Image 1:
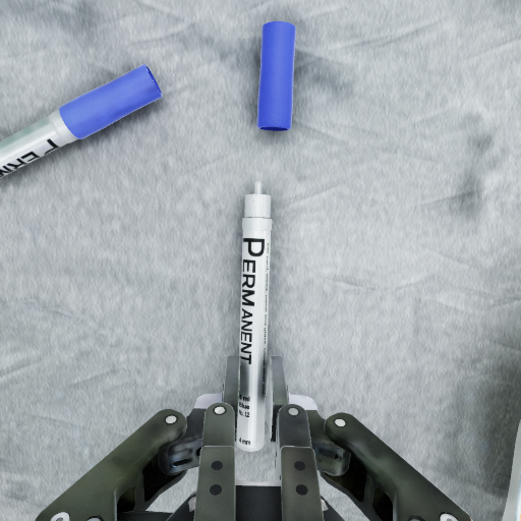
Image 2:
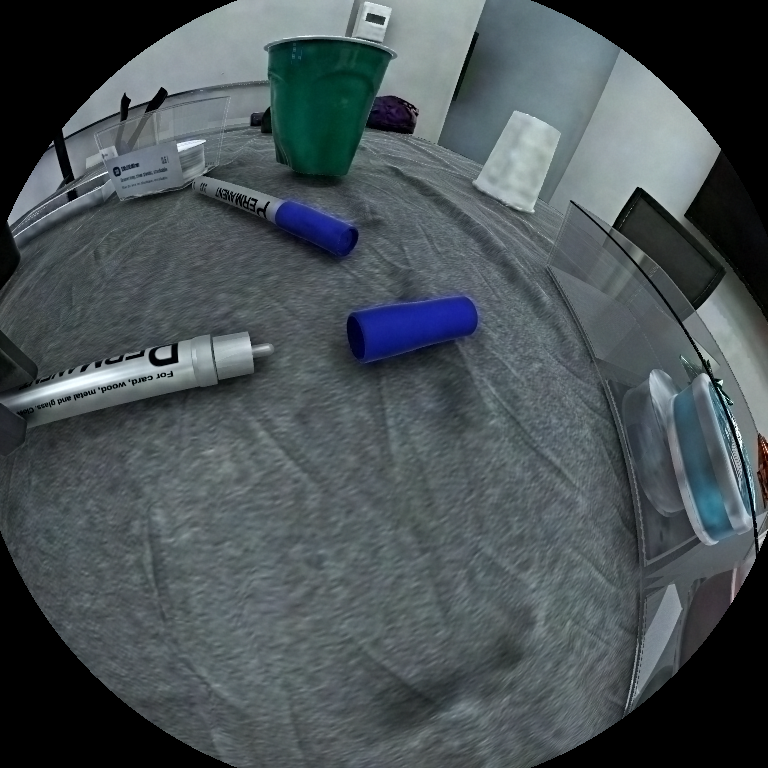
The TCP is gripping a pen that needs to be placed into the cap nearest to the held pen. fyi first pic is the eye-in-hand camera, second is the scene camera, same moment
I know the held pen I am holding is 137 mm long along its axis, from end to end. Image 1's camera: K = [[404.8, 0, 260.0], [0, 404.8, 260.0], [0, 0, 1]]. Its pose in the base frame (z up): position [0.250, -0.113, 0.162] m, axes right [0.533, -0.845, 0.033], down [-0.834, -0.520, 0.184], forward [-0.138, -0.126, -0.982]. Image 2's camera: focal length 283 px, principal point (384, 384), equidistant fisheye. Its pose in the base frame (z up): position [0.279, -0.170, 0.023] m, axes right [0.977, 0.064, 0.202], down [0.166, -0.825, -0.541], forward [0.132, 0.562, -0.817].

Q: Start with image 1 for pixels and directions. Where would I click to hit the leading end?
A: (258, 180)

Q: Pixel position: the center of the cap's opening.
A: (274, 128)

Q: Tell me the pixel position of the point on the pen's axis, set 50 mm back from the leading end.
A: (255, 279)

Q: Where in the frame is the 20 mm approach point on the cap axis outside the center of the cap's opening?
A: (271, 170)

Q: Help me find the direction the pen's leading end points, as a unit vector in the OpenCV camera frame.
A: [0.03, -1.00, -0.04]

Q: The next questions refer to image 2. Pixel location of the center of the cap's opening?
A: (355, 338)

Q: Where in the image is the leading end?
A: (274, 348)

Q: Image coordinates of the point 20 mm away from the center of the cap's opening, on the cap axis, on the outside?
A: (293, 353)

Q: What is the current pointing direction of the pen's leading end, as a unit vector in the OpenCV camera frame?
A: [0.84, -0.19, 0.51]

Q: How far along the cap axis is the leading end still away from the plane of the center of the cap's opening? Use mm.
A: 24.9 mm

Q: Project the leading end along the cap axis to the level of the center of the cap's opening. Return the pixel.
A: (347, 330)

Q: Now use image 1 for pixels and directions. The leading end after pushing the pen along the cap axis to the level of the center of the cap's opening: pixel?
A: (260, 129)

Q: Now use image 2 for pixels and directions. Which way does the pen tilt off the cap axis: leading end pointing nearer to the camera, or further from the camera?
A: Further

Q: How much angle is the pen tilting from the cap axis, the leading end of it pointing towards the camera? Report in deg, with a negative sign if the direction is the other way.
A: -7

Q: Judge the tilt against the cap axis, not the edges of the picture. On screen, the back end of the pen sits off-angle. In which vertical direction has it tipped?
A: Up

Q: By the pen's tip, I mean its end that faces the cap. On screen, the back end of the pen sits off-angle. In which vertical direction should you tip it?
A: Down

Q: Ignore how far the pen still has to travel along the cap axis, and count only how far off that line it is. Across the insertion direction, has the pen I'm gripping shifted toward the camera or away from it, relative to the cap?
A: It has shifted away from the camera.

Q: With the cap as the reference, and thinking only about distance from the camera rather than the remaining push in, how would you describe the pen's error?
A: Further from the camera than the target

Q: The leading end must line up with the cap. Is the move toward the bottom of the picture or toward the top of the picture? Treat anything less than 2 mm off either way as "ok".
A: Down

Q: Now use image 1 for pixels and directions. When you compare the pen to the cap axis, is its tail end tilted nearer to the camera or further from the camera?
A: Nearer
